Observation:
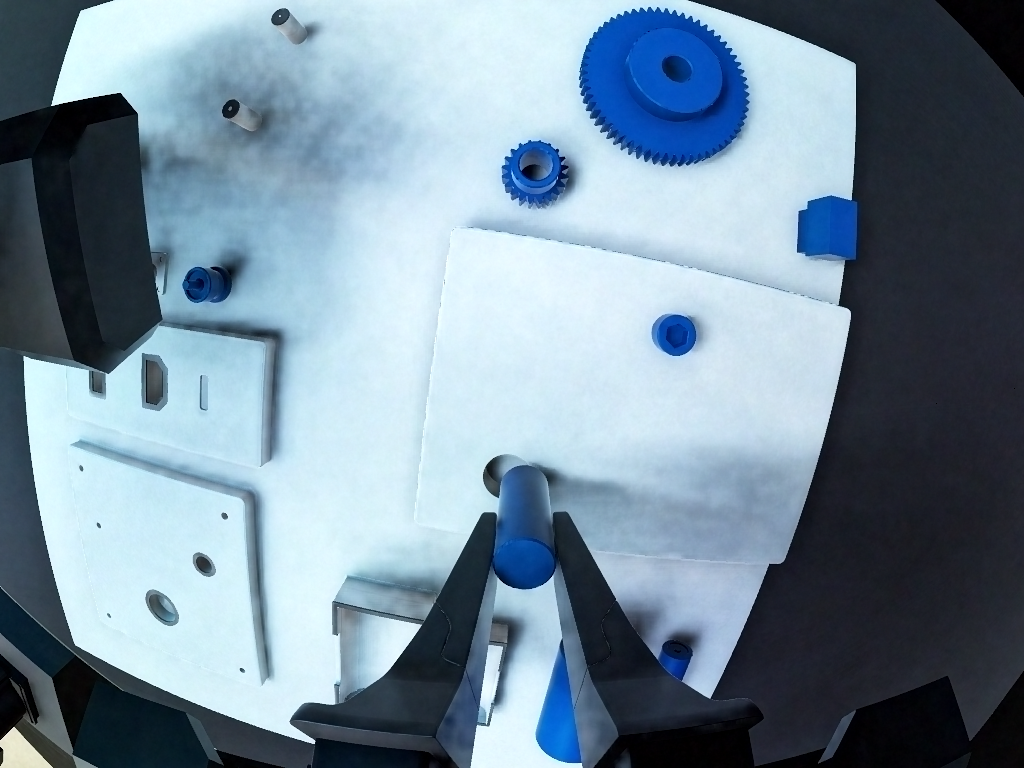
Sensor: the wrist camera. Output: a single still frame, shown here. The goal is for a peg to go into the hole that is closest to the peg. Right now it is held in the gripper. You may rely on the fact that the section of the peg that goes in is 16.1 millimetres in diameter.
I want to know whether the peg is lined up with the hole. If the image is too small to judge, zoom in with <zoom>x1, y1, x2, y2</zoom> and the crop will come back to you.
<zoom>460, 430, 620, 590</zoom>
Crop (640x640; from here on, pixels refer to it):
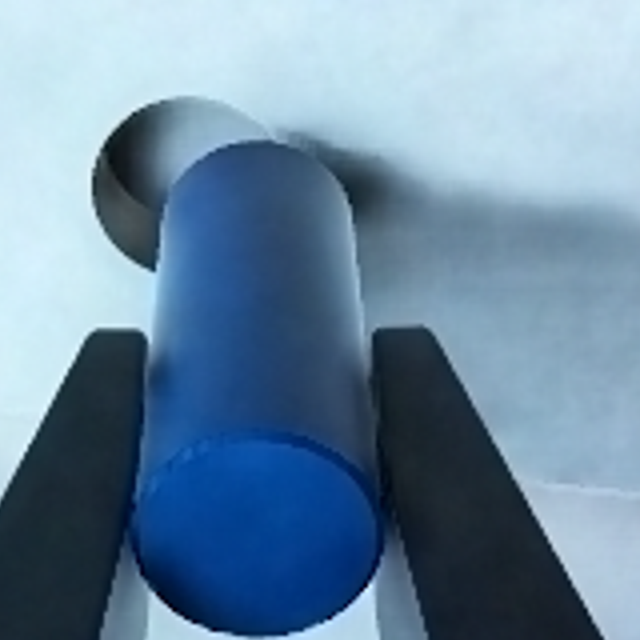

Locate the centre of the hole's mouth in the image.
[189, 189]

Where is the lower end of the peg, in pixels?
[256, 225]

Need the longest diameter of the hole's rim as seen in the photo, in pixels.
194 px

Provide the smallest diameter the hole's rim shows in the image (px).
178 px

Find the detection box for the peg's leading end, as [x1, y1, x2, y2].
[162, 138, 351, 309]

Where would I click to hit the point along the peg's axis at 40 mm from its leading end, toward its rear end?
[260, 466]

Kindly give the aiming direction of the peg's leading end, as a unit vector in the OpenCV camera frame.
[0.02, -0.22, 0.98]

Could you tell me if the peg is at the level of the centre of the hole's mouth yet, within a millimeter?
No

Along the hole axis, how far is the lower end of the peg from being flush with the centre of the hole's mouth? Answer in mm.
3.7 mm

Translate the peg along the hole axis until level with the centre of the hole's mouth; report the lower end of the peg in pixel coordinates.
[256, 209]

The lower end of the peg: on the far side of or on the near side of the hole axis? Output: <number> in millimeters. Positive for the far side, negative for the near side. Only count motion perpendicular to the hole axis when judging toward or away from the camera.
1.8

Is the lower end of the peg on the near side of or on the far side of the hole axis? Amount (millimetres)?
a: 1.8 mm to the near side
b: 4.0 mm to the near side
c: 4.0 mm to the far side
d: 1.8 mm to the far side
d

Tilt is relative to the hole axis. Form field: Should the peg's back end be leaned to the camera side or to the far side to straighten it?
The back end should be leaned 2.1° to the camera side.

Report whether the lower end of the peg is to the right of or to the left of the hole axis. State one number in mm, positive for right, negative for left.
5.8

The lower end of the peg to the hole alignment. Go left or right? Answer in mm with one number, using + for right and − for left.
-5.8
